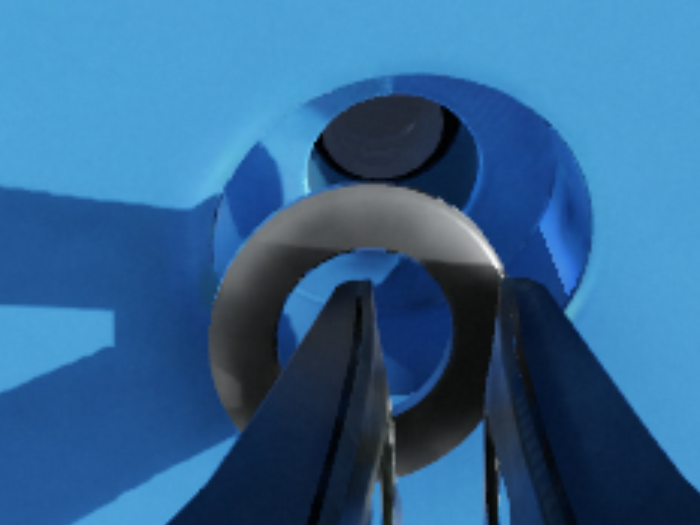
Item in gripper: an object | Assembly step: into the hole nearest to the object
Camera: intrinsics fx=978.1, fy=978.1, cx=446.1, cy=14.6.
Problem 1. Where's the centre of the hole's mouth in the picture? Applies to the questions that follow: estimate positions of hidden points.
[406, 247]

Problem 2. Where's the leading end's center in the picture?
[364, 327]

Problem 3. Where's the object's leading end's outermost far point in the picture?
[385, 469]

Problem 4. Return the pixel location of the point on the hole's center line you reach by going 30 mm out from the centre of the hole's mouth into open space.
[444, 473]

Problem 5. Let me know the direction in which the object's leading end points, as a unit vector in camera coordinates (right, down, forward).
[-0.16, -0.07, 0.99]

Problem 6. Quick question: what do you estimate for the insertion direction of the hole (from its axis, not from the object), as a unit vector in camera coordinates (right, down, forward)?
[-0.13, -0.36, 0.92]

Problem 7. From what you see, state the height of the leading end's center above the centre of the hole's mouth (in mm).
7 mm

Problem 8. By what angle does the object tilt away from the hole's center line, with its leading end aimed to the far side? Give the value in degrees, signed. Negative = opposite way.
+17

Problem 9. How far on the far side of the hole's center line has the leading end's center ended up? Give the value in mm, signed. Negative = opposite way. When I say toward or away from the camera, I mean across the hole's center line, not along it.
+4
